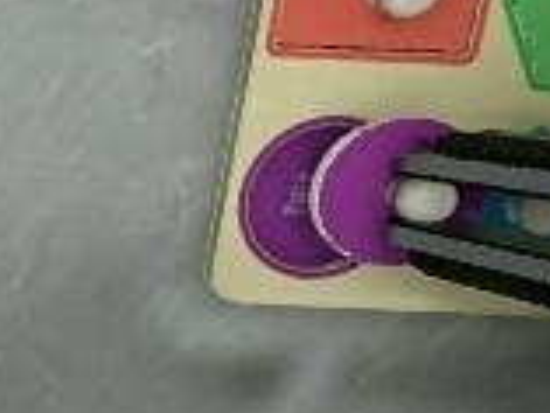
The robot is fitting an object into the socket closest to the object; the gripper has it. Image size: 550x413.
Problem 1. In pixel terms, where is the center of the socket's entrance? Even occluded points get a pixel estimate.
x=323, y=198

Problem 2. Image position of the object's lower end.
x=392, y=190

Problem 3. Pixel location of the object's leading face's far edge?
x=471, y=209

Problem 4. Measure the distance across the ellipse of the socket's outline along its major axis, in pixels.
158 px

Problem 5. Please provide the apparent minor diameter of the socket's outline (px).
135 px

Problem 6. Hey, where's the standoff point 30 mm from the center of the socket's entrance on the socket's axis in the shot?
x=418, y=222

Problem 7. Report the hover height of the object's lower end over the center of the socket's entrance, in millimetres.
10.1 mm

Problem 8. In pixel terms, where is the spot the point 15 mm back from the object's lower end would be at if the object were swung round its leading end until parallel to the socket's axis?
x=443, y=202

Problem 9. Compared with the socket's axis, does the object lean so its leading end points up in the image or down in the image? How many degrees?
Up, 2°

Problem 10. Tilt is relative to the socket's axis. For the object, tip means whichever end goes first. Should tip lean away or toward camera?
toward

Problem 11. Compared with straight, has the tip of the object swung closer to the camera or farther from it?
farther

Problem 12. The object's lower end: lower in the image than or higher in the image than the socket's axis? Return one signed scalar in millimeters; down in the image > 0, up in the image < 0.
-6.7

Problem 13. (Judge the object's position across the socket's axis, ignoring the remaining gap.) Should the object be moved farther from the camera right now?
No

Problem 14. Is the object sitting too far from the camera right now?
Yes
